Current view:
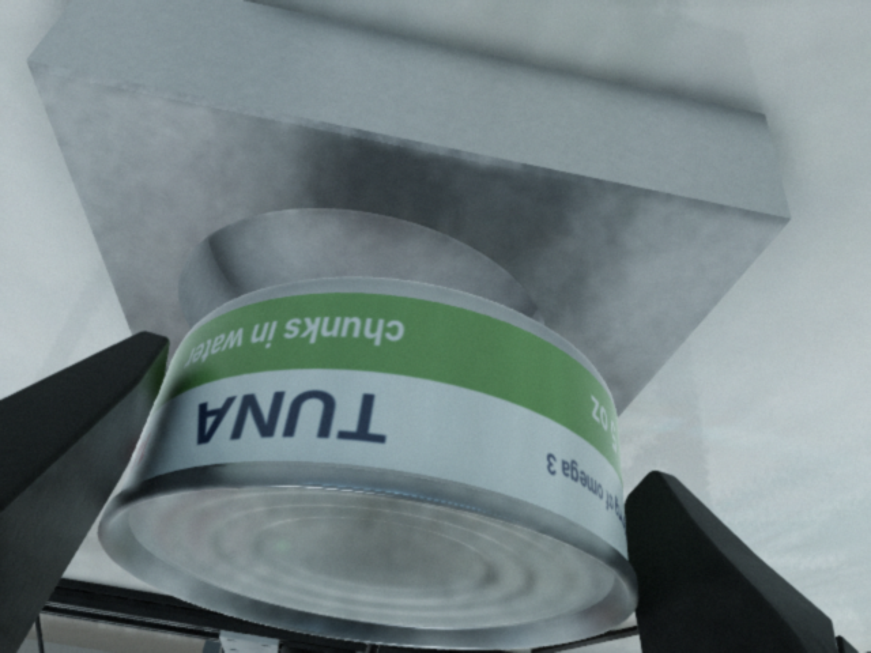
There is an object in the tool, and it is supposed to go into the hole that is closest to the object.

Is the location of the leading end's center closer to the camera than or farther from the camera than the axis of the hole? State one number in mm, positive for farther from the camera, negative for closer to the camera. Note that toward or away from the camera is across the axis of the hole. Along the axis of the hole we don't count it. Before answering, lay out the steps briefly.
Leading end at [396, 405], hole at [363, 338]
Gap along the axis ≈ 24.7 mm
Pushed straight in, it lands at [412, 305]
Its miss has a component of 42.2 px closer to the camera
Scale that way ≈ 2.49 px/mm
Offset = 42.2 / 2.49 = 16.9 mm
Final answer: -16.9

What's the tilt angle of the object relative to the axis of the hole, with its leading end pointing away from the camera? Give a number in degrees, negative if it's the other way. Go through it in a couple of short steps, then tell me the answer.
If it were straight, the object would be seen about 63° from end-on
It's seen about 61° from end-on
Its back end leans 63 - 61 = 2° closer to the camera, so its leading end points farther from the camera
Final answer: 2

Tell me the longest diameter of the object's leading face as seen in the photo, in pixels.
427 px

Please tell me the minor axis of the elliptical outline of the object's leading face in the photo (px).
213 px

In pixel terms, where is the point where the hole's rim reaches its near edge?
[380, 214]

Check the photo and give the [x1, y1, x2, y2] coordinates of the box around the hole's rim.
[179, 208, 546, 423]

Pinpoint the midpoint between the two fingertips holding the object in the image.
[417, 421]

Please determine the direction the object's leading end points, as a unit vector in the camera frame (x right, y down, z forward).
[0.10, -0.80, 0.59]
